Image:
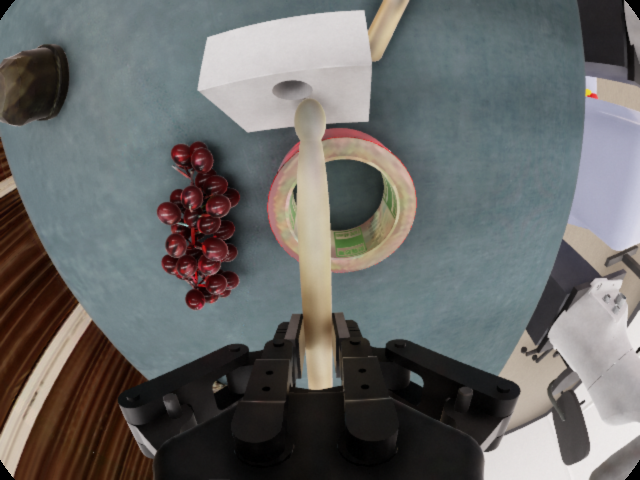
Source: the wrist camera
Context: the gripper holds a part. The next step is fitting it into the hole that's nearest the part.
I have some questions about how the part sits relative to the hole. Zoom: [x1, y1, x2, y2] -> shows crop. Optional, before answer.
[240, 70, 420, 250]
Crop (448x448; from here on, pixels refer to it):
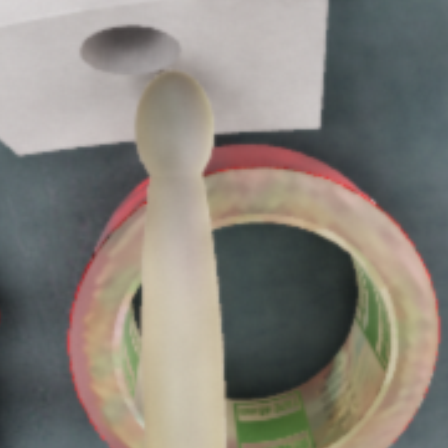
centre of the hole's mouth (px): (130, 51)
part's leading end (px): (172, 70)
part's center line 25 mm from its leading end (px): (176, 198)
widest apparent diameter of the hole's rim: 101 px
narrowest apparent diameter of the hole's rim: 49 px
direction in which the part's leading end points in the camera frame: [-0.03, -0.96, -0.29]
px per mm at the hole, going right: 5.6
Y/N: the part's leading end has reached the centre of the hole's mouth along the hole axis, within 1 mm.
yes
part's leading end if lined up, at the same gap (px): (130, 53)
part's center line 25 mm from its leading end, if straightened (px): (174, 191)
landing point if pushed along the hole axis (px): (172, 68)
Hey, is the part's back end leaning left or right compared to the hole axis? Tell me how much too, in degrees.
1° right
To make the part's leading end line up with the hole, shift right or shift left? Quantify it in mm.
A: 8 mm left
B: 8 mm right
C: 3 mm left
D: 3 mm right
A
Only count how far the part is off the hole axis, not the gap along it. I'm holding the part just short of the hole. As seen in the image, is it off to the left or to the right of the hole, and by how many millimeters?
To the right, 8 mm
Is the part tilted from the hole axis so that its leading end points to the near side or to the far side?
near side
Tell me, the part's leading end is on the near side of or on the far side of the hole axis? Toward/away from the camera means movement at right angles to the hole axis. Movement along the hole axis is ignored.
far side
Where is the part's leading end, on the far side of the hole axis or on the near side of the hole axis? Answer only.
far side
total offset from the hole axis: 10 mm
